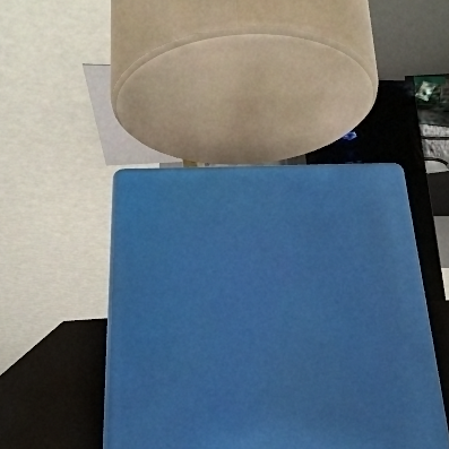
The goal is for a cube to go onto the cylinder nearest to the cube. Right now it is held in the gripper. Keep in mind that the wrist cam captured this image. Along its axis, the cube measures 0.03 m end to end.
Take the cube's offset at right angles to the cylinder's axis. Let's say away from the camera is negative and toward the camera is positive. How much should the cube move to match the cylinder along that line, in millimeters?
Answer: +2 mm
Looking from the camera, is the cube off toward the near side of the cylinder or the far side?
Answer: Far side
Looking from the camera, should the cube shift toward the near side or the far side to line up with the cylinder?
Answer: Near side
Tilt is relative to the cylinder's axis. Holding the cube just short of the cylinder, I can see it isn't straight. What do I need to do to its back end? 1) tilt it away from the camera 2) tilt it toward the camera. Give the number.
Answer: 1
